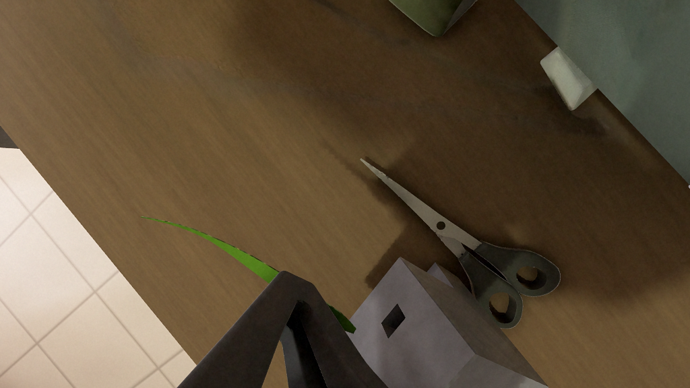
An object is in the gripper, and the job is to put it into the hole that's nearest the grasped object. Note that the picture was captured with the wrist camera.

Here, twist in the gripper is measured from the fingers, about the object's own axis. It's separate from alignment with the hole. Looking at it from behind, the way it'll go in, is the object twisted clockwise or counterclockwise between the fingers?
counterclockwise

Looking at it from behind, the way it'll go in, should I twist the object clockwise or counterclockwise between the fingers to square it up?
clockwise

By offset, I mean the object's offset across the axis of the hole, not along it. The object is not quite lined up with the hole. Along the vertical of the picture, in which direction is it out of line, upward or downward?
Downward

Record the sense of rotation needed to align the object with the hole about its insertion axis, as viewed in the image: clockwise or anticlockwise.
clockwise

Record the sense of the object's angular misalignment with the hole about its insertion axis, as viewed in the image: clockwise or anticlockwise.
anticlockwise

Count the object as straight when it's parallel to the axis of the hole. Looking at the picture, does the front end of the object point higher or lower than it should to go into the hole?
lower

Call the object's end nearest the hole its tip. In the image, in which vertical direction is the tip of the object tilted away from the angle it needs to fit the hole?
Down

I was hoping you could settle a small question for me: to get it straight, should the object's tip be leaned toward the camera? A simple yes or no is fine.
No
